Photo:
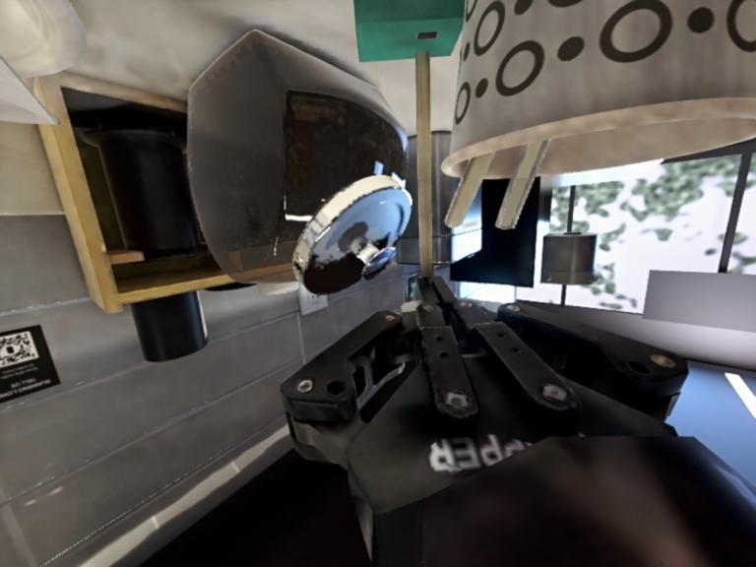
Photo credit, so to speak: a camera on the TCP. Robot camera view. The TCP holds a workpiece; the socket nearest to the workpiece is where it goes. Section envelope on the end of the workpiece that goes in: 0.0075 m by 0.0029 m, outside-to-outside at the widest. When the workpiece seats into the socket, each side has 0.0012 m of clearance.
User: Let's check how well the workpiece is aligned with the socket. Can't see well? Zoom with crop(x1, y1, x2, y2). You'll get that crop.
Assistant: crop(370, 0, 470, 100)
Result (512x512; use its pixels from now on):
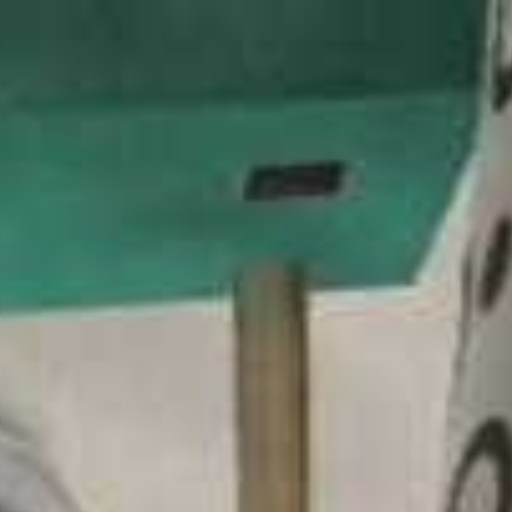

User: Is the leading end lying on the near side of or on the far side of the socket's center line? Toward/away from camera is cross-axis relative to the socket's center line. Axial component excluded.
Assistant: Far side

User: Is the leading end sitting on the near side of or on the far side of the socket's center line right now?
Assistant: Far side

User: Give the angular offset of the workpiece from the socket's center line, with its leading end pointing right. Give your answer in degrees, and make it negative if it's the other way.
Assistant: 0

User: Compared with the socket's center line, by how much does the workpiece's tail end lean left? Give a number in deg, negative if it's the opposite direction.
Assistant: 0

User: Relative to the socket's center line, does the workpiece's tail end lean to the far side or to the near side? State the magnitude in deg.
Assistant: 0°

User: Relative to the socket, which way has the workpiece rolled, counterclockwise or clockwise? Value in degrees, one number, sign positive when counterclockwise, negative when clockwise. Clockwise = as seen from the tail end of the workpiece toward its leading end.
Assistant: -2

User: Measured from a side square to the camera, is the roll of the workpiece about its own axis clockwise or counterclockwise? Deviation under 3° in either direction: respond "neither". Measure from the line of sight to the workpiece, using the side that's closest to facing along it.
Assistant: Clockwise
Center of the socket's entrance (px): [295, 181]
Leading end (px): [270, 268]
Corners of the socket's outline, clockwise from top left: [248, 166], [352, 159], [340, 194], [240, 201]
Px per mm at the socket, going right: 10.6
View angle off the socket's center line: 62°

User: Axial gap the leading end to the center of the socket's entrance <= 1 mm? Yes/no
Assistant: No
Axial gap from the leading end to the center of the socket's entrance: 5.5 mm
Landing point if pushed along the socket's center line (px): [269, 205]
